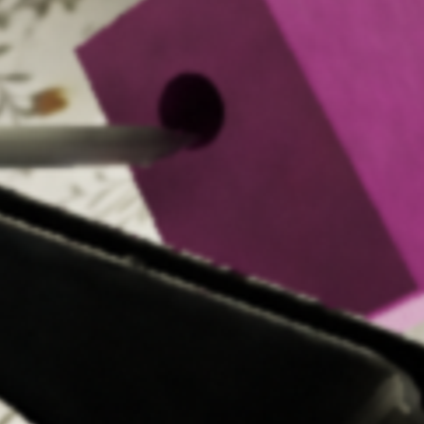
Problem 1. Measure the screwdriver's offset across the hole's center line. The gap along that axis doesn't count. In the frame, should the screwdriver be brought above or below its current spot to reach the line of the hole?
Above
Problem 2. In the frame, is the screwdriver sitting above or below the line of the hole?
Below
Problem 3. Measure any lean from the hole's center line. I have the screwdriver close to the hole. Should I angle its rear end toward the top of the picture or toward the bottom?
Bottom
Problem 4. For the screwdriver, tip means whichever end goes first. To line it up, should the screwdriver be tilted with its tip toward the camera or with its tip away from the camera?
Tilt it 2° with its tip toward the camera.
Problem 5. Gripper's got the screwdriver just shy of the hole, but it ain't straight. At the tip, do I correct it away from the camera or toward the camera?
Toward
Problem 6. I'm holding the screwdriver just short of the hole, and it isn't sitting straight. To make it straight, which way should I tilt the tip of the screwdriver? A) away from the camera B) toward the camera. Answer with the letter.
B
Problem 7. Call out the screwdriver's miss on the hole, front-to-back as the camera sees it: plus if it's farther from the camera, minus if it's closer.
-6 mm
